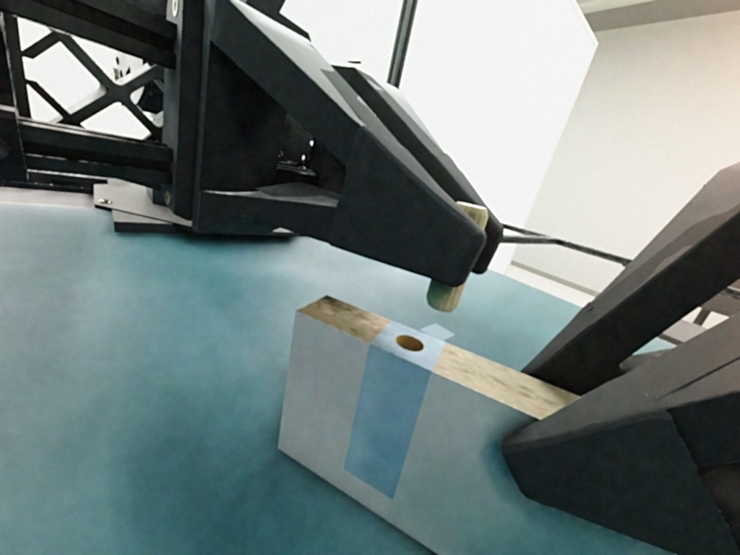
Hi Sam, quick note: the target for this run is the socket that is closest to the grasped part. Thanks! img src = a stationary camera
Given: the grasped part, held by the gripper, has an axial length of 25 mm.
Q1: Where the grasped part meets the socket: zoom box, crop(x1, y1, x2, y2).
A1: crop(280, 160, 560, 440)
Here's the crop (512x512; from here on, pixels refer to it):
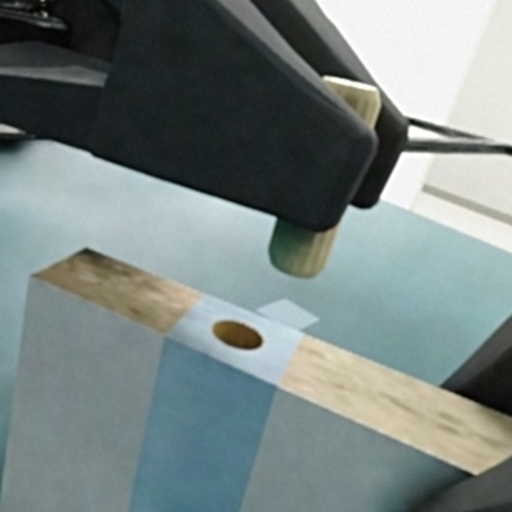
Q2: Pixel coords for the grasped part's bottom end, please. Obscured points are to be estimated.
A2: [293, 267]
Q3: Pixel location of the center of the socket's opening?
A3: [237, 334]
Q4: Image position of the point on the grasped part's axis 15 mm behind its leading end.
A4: [326, 161]
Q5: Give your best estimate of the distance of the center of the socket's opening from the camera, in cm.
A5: 8.2 cm
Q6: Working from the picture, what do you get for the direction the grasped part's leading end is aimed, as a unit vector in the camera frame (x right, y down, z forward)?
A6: [-0.20, 0.92, 0.33]
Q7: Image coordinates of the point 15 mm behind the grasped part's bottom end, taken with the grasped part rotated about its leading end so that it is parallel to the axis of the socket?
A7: [328, 162]
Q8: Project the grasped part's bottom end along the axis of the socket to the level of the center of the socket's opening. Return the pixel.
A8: [265, 351]
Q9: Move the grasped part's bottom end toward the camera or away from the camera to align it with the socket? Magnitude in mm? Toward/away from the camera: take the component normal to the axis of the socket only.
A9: 1.9 mm away
